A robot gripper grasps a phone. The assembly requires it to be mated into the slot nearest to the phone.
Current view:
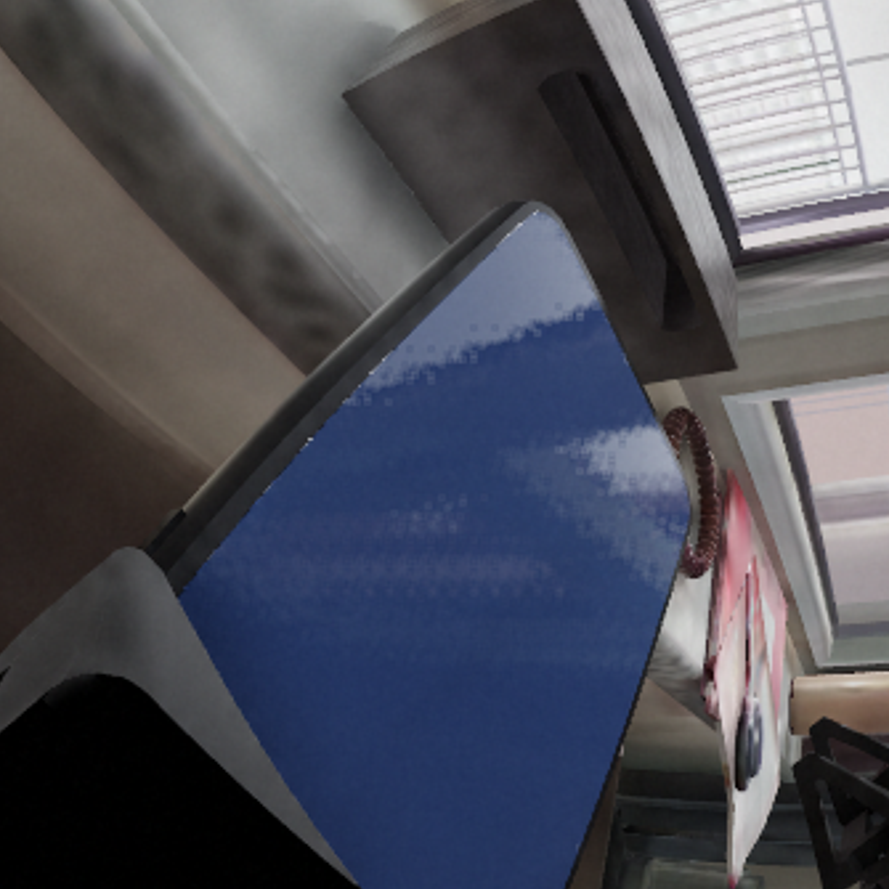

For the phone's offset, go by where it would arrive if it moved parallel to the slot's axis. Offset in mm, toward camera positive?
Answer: -3.5 mm
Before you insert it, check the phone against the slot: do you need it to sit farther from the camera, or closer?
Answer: Closer
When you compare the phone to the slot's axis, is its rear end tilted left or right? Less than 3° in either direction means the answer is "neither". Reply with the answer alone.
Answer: Left
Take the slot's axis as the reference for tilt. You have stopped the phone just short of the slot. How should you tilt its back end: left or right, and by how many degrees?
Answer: Right, 11°
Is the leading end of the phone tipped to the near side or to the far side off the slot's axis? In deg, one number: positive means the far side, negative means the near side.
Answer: 13
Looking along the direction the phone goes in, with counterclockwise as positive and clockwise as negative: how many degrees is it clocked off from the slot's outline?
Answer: 6°
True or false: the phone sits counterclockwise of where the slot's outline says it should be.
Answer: True.
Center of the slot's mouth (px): (631,217)
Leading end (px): (616,365)
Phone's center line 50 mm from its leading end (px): (511,568)
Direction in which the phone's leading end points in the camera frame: [0.34, -0.62, 0.70]
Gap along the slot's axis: 42.5 mm
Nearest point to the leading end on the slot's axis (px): (611,352)
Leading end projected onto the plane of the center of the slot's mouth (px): (635,229)
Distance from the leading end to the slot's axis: 3.7 mm
